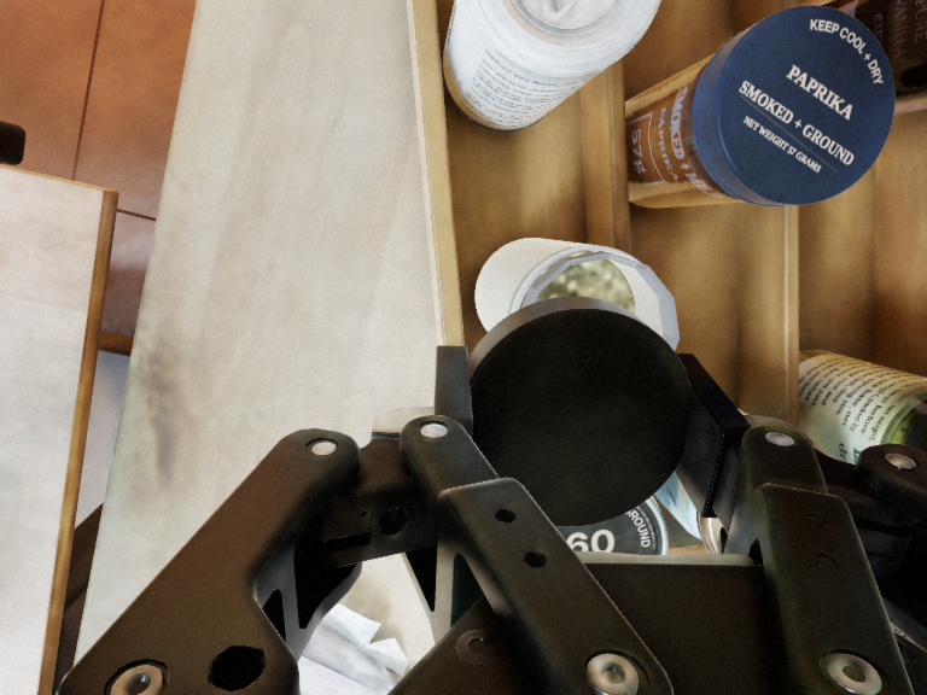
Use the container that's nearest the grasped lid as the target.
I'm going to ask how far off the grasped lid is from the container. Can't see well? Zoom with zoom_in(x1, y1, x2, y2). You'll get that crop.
zoom_in(330, 40, 790, 500)
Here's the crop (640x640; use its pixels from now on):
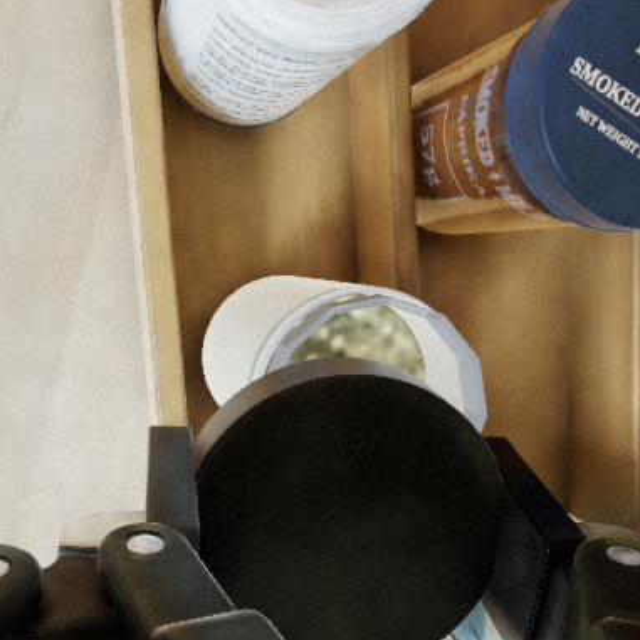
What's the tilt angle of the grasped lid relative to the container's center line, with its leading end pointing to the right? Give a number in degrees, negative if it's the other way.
+2
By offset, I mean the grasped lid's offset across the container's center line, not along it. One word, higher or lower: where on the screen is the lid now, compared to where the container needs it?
lower
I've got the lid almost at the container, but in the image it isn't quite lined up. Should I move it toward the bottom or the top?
top
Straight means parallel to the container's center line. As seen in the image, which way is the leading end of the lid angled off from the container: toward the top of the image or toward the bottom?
top
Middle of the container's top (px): (377, 409)
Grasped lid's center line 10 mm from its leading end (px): (342, 529)
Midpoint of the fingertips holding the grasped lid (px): (318, 474)
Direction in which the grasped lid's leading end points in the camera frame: [-0.05, -0.29, 0.96]
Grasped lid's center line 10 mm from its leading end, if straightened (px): (344, 522)
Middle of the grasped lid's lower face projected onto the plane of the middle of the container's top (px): (292, 464)
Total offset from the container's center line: 19.9 mm
